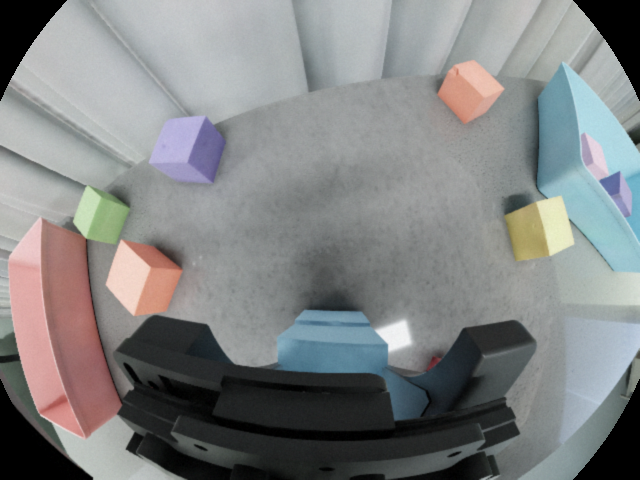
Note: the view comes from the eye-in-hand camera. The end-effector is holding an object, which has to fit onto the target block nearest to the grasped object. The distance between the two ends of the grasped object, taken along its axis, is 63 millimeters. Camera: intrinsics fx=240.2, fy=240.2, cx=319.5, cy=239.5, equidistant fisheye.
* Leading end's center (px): [331, 361]
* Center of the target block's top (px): [331, 359]
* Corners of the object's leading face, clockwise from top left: [293, 324], [371, 326], [367, 395], [292, 392]
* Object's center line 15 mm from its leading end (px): [331, 367]
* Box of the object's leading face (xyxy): [292, 324, 371, 395]
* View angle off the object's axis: 16°
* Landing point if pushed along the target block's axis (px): [331, 360]
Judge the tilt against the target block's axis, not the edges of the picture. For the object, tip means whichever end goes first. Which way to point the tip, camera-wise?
Toward the camera.
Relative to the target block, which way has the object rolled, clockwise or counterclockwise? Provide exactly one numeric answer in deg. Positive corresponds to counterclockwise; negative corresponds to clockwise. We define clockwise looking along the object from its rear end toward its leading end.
0
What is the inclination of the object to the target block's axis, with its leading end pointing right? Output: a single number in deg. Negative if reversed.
0
